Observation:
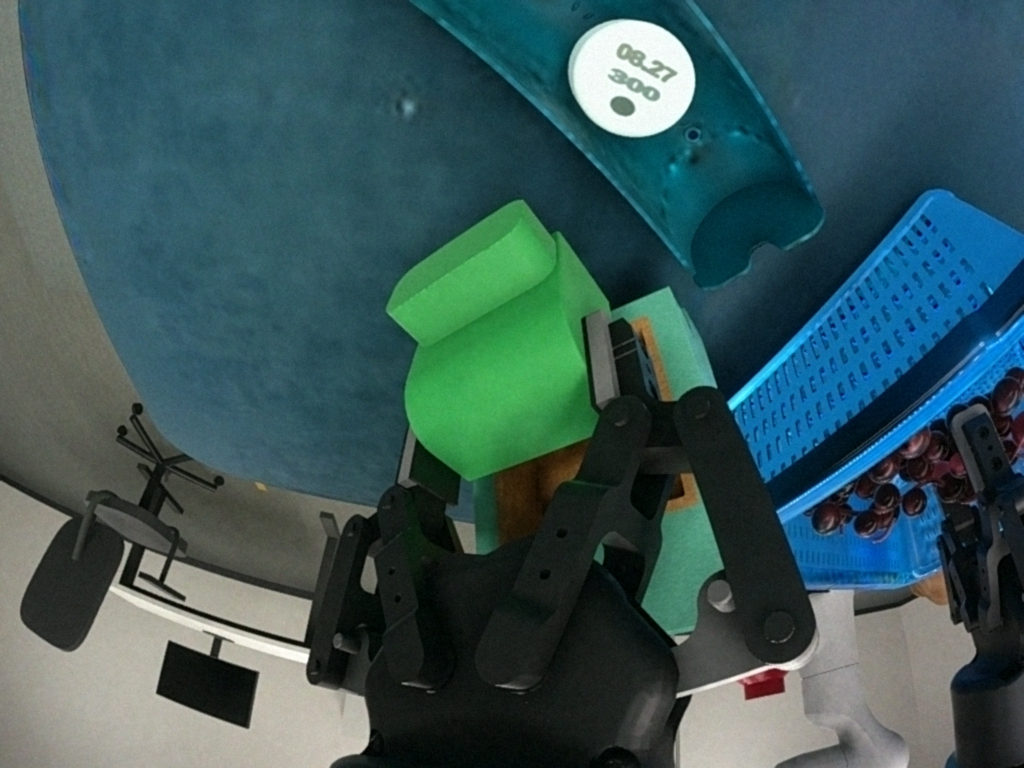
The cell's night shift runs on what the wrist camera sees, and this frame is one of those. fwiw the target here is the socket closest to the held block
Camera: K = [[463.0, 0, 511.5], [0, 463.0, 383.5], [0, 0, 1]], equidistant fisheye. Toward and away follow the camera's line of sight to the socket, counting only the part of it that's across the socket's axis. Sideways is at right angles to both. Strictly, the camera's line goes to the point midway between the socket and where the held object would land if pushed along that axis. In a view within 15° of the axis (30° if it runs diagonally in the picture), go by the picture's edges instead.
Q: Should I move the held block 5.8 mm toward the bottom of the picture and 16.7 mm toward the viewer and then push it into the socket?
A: Not yet. Swing the held block's tail end 7° toward the bottom of the picture and 14° toward the viewer, pivoting on its leading end. Then make that move, and guide it straight in.
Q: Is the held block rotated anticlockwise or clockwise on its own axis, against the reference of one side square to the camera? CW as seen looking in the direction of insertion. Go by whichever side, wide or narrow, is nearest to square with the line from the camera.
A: Clockwise
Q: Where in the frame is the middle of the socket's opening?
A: (576, 433)
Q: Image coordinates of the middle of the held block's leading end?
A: (542, 386)
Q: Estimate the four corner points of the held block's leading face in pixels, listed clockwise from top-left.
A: (484, 363), (608, 301), (628, 421), (467, 481)
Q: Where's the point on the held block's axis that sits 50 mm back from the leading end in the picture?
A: (455, 293)
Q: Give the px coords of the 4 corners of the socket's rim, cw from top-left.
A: (495, 386), (640, 326), (685, 495), (507, 541)
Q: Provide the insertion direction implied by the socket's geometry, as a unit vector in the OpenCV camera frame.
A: [0.54, 0.41, 0.74]
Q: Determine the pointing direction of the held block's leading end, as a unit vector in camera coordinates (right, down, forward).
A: [0.58, 0.60, 0.55]
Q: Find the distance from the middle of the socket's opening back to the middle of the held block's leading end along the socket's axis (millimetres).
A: 12.2 mm
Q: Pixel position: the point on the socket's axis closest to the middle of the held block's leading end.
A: (561, 422)
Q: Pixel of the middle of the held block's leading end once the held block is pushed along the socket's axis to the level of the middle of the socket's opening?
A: (557, 399)
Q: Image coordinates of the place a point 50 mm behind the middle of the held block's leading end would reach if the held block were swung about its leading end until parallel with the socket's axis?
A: (458, 318)
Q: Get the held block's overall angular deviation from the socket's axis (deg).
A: 16°
